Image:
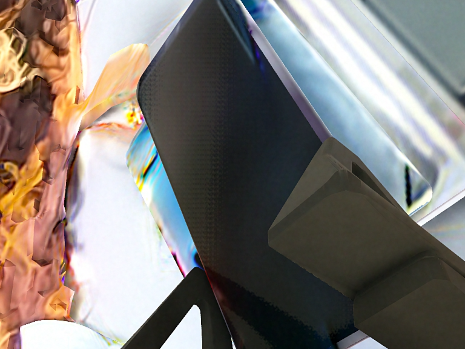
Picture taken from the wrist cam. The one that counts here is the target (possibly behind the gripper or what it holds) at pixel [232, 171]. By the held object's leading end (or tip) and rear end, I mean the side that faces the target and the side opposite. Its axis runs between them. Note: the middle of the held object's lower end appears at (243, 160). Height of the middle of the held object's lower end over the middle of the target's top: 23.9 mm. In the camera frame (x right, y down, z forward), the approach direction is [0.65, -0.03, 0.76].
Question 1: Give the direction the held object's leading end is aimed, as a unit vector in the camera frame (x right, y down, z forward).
[0.69, 0.10, 0.71]
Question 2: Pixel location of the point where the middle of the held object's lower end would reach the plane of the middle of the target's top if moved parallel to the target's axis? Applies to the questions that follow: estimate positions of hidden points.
(273, 160)
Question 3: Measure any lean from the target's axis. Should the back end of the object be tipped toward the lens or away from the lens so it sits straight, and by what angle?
Toward the lens, 3°
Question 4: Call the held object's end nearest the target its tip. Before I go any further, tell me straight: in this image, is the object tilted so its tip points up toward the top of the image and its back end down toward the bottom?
No
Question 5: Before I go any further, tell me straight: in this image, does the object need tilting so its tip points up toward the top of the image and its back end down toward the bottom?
Yes
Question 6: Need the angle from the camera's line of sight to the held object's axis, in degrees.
43 degrees
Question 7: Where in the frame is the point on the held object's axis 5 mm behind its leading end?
(235, 158)
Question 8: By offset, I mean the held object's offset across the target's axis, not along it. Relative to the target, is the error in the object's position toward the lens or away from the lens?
Toward the lens
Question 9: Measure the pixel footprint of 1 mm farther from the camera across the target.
1.4
